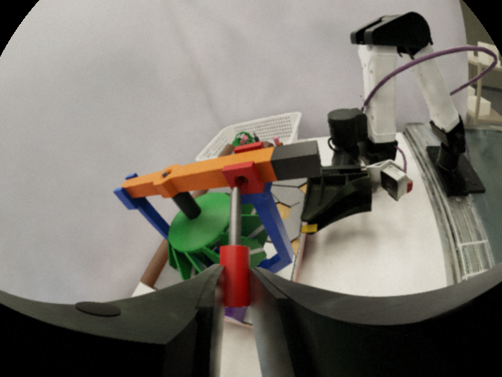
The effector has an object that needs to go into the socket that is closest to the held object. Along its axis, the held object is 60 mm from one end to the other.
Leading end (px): x=235, y=188
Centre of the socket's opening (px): x=241, y=181
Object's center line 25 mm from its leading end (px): x=234, y=233
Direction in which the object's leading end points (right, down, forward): [-0.01, -0.90, 0.44]
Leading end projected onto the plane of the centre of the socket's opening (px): x=237, y=184
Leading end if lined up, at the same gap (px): x=240, y=185
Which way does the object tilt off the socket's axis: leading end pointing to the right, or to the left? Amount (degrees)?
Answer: 20° left
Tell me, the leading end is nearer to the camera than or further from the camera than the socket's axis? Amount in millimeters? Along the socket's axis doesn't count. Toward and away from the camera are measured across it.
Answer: 3 mm further
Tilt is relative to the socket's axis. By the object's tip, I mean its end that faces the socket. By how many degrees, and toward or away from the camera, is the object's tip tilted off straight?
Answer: 14 degrees, toward the camera.
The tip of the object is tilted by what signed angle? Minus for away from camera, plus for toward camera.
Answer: +14°
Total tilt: 25°
